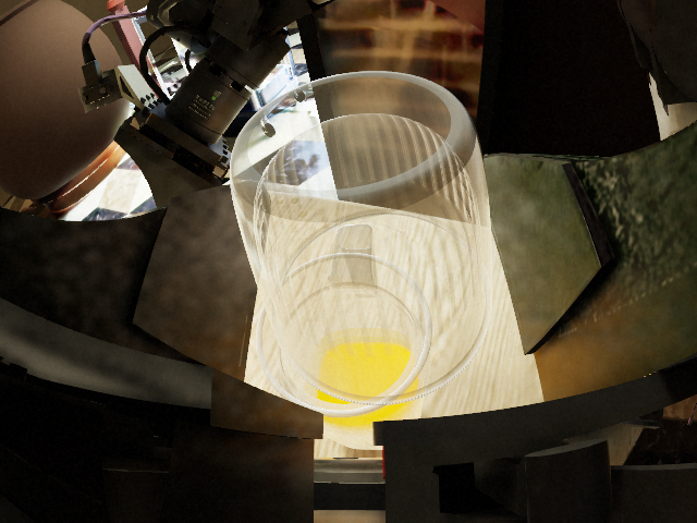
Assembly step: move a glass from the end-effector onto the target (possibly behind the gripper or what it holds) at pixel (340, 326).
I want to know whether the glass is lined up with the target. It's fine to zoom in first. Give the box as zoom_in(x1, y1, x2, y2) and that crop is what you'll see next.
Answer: zoom_in(140, 80, 570, 510)
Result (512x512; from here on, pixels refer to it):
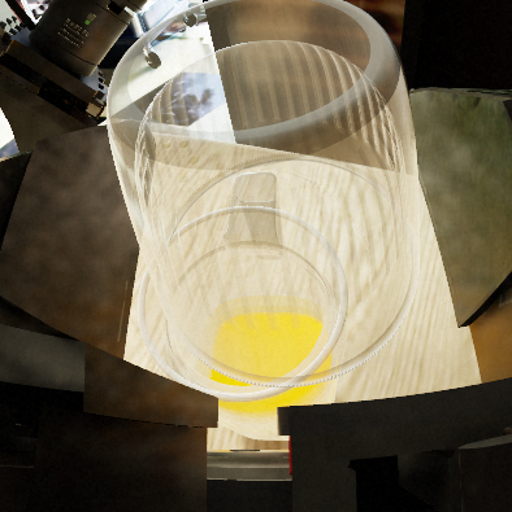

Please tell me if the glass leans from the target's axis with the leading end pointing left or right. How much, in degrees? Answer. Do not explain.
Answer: 1° right

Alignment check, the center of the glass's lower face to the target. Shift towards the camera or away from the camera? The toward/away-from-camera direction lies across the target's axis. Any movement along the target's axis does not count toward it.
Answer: Towards

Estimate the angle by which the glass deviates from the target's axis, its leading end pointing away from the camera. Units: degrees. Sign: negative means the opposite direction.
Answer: -2

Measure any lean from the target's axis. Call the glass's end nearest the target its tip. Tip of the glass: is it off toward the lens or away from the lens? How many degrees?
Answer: Toward the lens, 2°
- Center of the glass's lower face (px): (285, 255)
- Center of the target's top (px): (238, 293)
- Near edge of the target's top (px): (262, 399)
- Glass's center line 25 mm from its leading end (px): (277, 212)
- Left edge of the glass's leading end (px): (159, 288)
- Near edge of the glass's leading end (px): (322, 383)
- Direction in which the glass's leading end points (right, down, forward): [0.17, 0.57, 0.81]
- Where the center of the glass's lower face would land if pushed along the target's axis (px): (287, 269)
